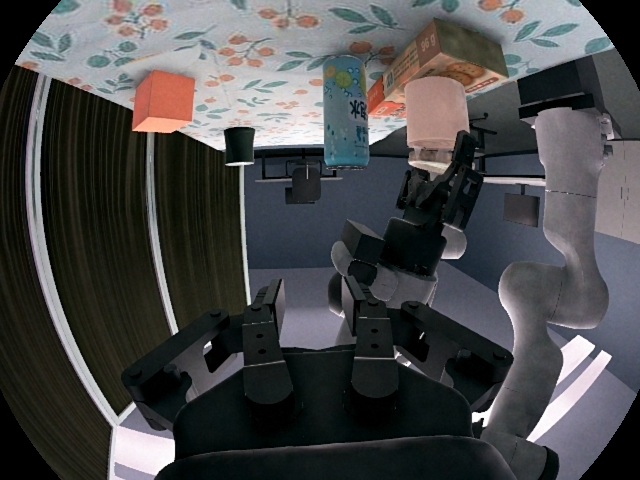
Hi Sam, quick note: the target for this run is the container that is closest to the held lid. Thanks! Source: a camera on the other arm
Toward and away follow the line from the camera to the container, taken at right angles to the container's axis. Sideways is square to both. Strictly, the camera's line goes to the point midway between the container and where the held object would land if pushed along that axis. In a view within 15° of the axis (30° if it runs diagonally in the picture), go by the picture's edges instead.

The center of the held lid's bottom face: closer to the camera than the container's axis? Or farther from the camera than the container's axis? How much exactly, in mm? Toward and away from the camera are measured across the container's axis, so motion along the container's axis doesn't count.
Can't tell exactly from this view: probably between 8.0 mm closer and 20.0 mm farther. I'd look again from closer, or from another side.

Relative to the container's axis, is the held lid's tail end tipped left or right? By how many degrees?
left, 7.7°

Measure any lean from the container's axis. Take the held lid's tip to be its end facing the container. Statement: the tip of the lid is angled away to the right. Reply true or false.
true

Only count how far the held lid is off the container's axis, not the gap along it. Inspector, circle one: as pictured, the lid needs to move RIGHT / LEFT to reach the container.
Left

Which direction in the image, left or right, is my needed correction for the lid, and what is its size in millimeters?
Left, 3.5 mm

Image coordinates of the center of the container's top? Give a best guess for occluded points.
[438, 143]

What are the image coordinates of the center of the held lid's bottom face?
[442, 159]

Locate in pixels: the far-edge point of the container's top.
[439, 148]

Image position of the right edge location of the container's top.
[469, 144]

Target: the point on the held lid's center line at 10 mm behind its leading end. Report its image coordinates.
[441, 167]

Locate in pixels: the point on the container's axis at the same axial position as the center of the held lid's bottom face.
[439, 158]

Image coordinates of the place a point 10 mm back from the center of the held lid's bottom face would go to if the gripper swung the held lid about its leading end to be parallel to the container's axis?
[442, 167]

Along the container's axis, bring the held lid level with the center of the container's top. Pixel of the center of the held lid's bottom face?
[441, 143]
